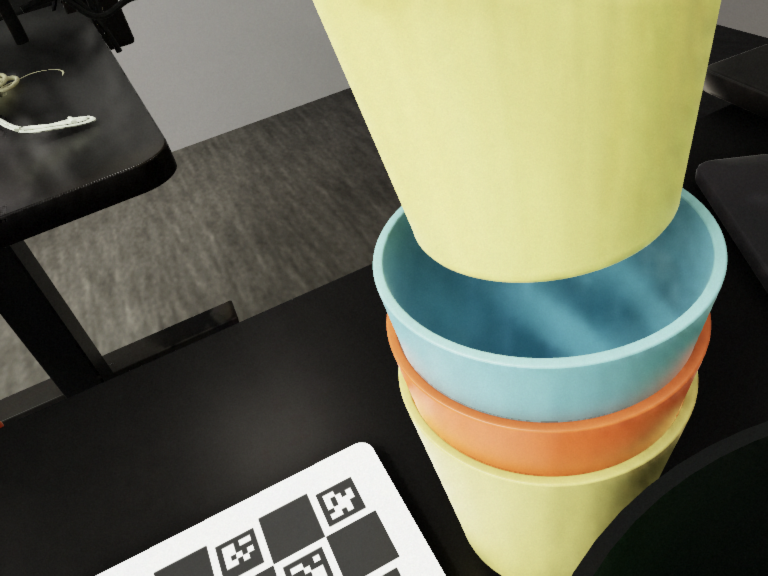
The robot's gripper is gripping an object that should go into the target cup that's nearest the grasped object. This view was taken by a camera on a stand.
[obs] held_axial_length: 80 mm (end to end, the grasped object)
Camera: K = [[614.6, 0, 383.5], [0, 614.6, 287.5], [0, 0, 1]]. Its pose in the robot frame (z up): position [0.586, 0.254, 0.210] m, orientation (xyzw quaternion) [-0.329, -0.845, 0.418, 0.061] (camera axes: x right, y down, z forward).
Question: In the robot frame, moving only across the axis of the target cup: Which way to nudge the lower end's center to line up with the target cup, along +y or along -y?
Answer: +y
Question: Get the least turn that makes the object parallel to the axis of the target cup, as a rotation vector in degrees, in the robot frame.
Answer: [-5, -1, 0]
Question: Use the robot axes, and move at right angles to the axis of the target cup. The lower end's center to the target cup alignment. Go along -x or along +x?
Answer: +x
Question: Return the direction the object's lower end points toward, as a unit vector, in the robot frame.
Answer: [-0.03, 0.09, -1.00]
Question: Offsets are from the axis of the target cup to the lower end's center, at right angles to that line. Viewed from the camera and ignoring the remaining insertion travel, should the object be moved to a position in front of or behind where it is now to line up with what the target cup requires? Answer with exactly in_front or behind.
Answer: in_front
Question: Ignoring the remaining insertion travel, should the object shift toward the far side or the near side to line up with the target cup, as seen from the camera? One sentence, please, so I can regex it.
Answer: It should shift toward the near side.
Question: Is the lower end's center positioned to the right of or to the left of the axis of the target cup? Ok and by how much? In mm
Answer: 0 mm
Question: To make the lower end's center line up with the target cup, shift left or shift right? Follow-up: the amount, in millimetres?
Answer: 0 mm
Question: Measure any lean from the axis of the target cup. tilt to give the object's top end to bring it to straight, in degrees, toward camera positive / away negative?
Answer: +2.5°
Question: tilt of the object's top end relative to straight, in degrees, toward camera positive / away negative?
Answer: -2.5°
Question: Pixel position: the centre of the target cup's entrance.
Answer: (537, 239)
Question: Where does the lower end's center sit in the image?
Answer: (538, 207)
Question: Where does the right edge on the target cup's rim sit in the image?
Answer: (712, 234)
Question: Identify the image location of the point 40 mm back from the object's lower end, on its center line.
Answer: (518, 28)
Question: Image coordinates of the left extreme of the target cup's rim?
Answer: (384, 244)
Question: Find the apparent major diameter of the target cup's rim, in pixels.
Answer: 332 px
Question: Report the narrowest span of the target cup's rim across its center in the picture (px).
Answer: 198 px
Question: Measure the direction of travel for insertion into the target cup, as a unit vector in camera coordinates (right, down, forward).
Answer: [0.17, 0.75, 0.64]
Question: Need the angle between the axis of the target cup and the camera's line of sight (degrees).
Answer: 52.7°
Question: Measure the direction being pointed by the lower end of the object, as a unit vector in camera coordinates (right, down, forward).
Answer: [0.25, 0.77, 0.59]
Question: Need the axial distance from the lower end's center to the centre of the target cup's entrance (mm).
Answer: 7 mm
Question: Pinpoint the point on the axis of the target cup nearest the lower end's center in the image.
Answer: (537, 215)
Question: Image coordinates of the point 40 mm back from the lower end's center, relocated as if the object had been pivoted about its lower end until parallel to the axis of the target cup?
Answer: (536, 28)
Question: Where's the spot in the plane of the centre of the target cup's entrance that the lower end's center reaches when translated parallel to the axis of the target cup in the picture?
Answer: (539, 231)
